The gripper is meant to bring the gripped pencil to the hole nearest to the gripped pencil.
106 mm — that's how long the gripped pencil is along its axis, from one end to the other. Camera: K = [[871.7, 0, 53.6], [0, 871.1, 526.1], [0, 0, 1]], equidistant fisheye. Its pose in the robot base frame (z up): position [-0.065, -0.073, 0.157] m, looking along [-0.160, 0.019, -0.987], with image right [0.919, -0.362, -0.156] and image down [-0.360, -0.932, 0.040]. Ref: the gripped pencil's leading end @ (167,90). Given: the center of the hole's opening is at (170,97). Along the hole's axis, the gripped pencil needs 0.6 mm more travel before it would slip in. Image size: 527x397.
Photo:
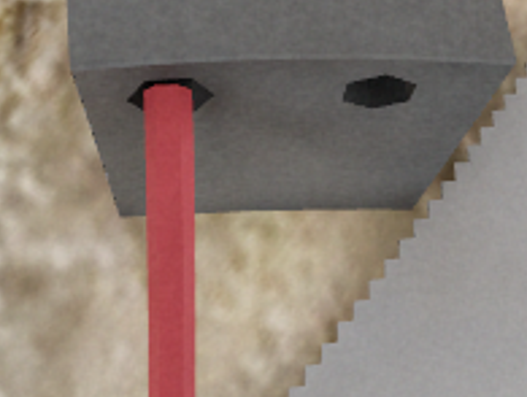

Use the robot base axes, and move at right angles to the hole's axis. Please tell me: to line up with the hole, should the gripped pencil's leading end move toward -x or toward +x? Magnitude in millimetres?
0.2 mm +x
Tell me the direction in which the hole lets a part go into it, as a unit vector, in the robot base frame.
[0.33, 0.94, 0.00]
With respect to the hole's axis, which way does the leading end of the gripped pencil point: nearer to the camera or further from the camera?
nearer
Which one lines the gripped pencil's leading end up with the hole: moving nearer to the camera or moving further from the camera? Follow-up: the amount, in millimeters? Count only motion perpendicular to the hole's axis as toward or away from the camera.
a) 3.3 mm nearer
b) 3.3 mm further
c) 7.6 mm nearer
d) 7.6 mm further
b
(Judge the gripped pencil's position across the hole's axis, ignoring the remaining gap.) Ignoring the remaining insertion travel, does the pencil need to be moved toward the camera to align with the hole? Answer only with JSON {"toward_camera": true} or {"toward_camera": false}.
{"toward_camera": false}
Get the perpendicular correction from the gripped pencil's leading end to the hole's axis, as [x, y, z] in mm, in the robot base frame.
[0.2, -0.1, -3.3]
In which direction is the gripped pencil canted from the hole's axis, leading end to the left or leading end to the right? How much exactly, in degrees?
3 degrees right
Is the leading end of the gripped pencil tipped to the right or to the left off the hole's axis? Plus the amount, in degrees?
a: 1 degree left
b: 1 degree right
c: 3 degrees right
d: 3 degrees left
c
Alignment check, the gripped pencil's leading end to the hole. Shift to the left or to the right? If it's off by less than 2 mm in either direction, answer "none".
none
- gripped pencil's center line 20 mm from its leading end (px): (171,244)
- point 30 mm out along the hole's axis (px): (185,319)
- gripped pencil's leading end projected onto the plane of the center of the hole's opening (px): (167,86)
